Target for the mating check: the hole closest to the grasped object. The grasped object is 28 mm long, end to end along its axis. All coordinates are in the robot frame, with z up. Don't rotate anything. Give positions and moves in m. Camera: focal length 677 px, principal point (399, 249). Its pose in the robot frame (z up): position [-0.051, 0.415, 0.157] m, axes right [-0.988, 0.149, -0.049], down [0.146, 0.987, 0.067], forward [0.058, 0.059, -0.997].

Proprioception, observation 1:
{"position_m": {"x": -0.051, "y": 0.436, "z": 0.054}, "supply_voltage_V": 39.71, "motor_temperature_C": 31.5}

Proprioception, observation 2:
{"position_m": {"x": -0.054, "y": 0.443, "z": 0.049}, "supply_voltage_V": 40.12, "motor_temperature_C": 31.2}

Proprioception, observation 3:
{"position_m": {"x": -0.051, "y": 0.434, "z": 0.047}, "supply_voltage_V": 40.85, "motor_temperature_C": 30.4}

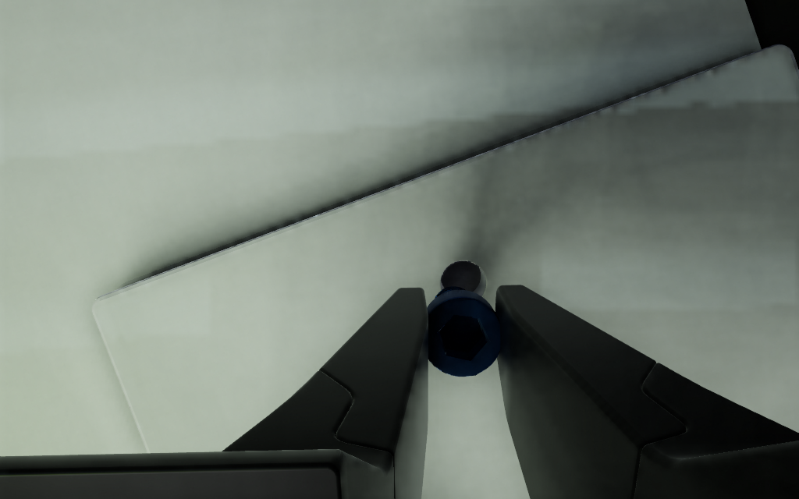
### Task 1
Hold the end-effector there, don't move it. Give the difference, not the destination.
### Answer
{"x": 0.000, "y": 0.000, "z": 0.000}
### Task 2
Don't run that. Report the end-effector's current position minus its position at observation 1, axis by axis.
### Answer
{"x": 0.000, "y": -0.002, "z": -0.007}
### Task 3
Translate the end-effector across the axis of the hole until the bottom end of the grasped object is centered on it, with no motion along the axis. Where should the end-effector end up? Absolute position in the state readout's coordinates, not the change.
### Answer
{"x": -0.054, "y": 0.430, "z": 0.047}
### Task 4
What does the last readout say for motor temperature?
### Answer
30.4 C
